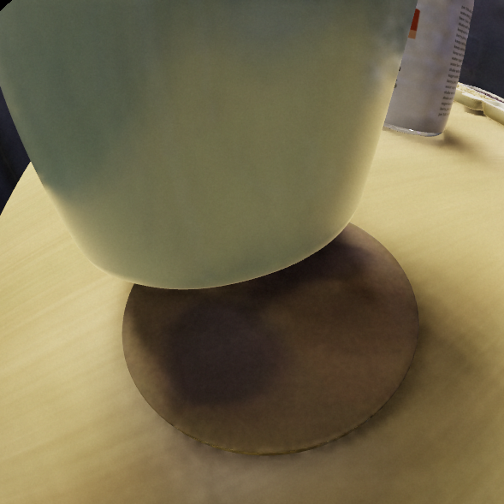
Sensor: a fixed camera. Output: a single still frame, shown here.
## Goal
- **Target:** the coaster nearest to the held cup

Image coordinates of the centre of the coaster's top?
(267, 292)

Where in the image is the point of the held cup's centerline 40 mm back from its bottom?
(201, 32)

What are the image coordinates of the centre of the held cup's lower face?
(213, 178)

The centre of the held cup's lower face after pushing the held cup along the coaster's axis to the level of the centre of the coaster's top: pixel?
(225, 248)

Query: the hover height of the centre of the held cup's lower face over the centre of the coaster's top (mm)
27 mm

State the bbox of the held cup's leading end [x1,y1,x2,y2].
[79, 125, 357, 292]

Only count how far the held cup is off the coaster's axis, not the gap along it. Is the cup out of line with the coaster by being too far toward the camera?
No

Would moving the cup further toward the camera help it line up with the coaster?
Yes

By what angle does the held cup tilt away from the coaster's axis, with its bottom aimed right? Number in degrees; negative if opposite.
-2.3

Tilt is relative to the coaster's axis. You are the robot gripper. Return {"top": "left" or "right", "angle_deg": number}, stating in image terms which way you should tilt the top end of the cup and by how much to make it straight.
{"top": "left", "angle_deg": 2.3}

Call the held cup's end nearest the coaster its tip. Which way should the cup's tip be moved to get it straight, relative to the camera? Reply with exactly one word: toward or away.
toward

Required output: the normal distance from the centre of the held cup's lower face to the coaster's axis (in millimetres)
24 mm
